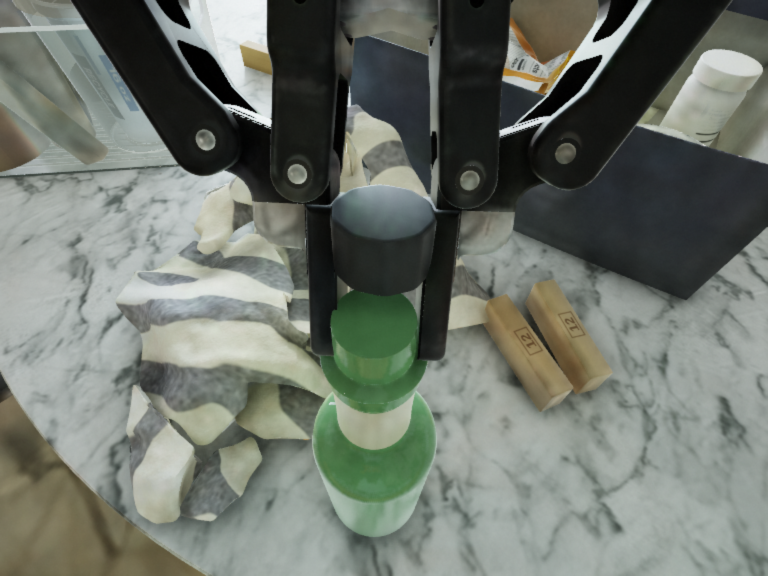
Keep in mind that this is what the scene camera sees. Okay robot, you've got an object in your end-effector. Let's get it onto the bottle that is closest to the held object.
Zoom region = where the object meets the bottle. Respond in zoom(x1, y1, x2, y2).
zoom(300, 170, 530, 400)
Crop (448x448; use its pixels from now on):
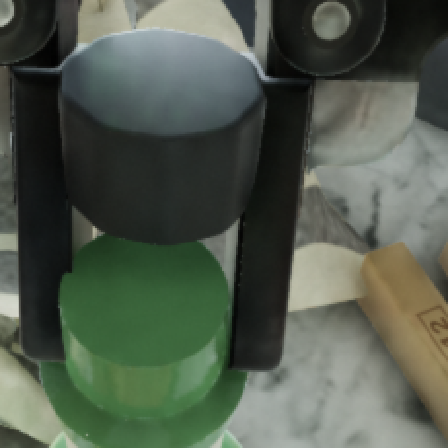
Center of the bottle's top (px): [144, 291]

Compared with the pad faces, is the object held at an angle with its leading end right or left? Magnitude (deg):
Left, 1 degree
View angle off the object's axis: 50 degrees
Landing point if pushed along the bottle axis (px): [158, 215]

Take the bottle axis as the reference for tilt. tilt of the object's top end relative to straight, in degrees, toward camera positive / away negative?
-10°

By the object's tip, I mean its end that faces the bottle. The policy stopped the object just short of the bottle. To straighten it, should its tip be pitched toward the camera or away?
Its tip should be pitched away from the camera.

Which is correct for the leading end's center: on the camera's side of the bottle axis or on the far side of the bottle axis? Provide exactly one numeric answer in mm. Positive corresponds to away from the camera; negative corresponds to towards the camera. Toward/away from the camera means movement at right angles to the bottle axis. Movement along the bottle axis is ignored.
11.3

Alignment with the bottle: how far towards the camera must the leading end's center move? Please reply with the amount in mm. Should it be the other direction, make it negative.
11.3

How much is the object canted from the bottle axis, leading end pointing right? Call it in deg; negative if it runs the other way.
-1

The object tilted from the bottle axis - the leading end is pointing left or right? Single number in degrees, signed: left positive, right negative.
1
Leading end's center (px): [159, 183]
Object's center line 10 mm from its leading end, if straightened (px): [160, 124]
